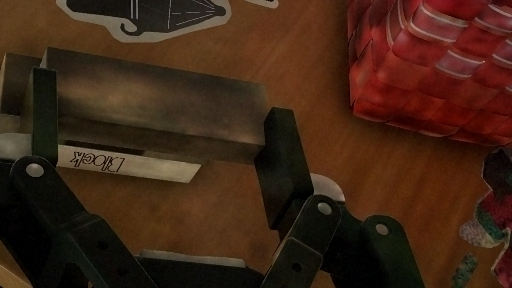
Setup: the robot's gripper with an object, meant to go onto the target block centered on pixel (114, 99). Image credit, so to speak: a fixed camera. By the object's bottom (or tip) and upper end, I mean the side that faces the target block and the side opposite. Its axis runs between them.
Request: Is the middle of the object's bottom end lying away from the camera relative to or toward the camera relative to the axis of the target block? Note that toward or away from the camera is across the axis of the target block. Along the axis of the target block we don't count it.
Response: Toward
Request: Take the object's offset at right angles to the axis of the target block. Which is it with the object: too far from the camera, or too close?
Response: Too close to the camera, 6 mm.
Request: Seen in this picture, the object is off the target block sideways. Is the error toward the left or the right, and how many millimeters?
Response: Toward the right, 13 mm
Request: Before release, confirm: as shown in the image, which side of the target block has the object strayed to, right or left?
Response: Right
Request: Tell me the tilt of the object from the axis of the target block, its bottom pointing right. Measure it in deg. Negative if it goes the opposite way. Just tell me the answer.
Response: -1
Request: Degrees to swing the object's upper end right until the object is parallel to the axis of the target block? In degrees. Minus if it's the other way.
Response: -1
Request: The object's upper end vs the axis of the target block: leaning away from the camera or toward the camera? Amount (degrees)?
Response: Toward, 1°
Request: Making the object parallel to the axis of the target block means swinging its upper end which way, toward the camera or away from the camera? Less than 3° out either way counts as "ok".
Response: ok
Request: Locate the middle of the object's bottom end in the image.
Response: [148, 119]
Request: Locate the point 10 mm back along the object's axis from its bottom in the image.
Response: [157, 104]
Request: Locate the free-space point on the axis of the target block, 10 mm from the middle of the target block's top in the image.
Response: [122, 84]
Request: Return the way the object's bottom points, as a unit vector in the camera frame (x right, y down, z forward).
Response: [-0.38, 0.46, 0.80]
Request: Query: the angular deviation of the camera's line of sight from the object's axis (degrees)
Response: 34°
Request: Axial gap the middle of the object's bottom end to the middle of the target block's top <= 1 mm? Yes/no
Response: No
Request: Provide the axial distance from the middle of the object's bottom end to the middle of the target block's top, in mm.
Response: 7 mm
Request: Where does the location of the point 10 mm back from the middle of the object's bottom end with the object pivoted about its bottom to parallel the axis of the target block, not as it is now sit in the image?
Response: [157, 104]
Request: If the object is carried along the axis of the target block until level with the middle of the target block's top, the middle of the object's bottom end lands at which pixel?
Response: [142, 129]
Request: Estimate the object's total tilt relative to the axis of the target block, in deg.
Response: 1°
